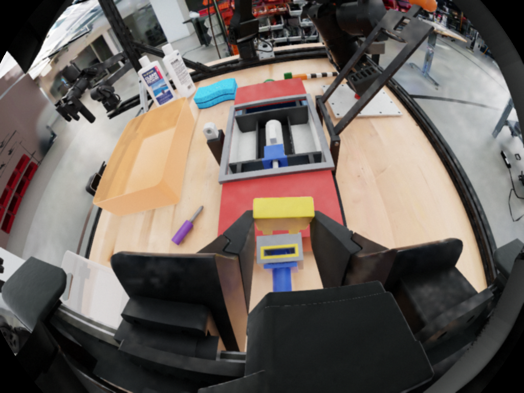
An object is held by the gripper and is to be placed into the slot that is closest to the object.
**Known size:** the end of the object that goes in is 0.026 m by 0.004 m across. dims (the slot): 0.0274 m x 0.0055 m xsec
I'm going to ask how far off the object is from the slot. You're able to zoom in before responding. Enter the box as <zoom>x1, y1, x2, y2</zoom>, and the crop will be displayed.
<zoom>220, 150, 330, 260</zoom>
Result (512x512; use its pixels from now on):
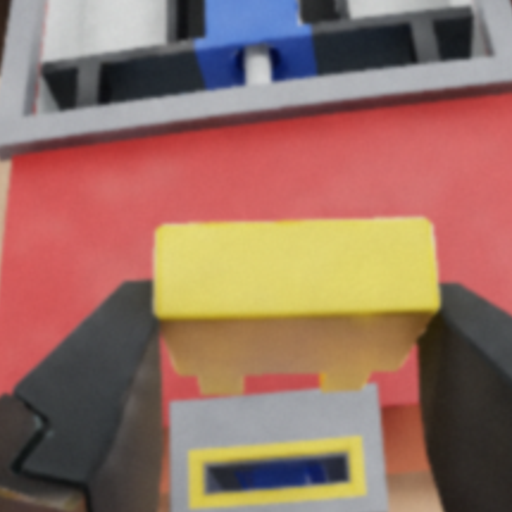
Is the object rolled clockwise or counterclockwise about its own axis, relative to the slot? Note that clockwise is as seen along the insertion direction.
clockwise
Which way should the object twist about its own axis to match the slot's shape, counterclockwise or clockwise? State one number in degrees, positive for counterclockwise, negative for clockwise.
2
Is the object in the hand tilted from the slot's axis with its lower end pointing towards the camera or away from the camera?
away
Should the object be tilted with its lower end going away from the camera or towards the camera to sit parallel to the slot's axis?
towards
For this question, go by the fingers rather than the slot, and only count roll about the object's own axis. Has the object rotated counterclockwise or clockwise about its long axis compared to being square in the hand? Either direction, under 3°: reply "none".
none
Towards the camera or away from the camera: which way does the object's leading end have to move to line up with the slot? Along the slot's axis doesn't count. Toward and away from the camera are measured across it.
towards
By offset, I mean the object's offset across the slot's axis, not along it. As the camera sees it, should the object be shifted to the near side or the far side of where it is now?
the near side
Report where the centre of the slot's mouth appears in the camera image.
[275, 473]
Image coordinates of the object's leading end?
[281, 386]
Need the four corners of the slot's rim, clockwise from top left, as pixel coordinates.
[203, 462], [348, 450], [351, 482], [203, 494]
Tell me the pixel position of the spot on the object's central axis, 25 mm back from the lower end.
[286, 350]
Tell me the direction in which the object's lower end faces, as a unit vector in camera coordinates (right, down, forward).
[0.06, 0.38, 0.92]
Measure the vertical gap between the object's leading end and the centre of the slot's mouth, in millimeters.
29.7
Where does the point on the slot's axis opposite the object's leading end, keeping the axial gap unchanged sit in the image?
[254, 425]
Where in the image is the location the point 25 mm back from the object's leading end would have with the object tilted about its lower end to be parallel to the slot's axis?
[260, 324]
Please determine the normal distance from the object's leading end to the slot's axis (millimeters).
8.0
